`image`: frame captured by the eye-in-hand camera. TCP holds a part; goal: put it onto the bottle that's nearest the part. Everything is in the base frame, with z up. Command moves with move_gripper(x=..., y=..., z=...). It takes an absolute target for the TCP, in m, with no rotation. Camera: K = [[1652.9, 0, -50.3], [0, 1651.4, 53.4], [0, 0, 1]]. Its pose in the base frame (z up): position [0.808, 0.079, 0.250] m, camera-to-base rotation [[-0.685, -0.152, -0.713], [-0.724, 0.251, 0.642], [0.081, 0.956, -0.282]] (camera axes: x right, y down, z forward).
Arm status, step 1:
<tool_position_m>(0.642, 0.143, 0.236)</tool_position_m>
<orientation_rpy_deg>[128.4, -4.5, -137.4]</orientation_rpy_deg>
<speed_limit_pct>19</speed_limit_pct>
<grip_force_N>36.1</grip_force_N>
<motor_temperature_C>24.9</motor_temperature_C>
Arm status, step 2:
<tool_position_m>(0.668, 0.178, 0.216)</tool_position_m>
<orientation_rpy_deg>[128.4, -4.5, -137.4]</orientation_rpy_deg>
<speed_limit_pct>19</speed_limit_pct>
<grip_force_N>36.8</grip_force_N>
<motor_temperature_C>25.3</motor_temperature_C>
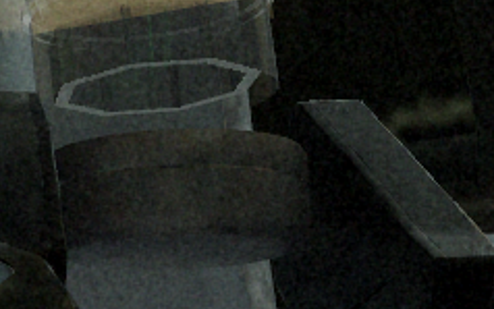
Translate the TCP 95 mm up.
move_gripper(x=0.668, y=0.178, z=0.311)
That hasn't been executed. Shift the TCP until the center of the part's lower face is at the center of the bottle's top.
move_gripper(x=0.670, y=0.177, z=0.209)
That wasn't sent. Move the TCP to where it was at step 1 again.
move_gripper(x=0.642, y=0.143, z=0.236)
